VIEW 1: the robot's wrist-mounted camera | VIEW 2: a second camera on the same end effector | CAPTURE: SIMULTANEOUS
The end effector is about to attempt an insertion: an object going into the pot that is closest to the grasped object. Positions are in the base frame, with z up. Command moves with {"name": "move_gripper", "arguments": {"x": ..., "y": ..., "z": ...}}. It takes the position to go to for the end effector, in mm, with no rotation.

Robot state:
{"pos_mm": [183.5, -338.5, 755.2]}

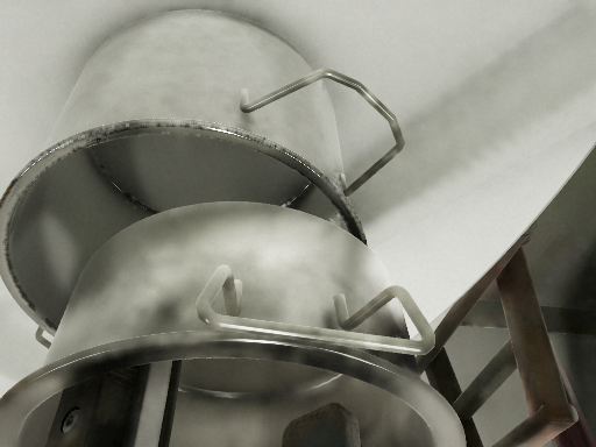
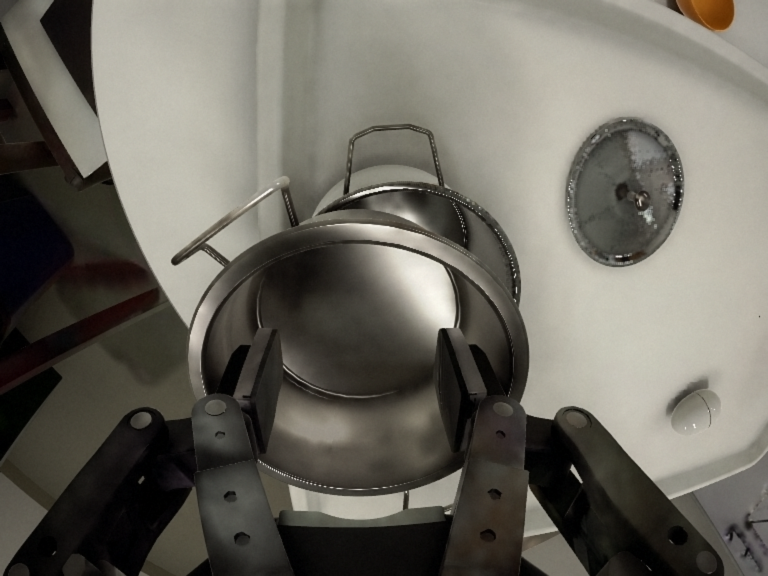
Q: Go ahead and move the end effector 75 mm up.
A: {"name": "move_gripper", "arguments": {"x": 183.5, "y": -338.5, "z": 830.2}}
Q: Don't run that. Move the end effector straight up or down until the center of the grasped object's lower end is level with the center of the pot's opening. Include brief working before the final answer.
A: Now at [183.5, -338.5, 755.2]
Move by [0.0, 0.0, -2.8]
x: 183.5 + 0.0 = 183.5
y: -338.5 + 0.0 = -338.5
z: 755.2 - 2.8 = 752.4
Final answer: {"name": "move_gripper", "arguments": {"x": 183.5, "y": -338.5, "z": 752.4}}
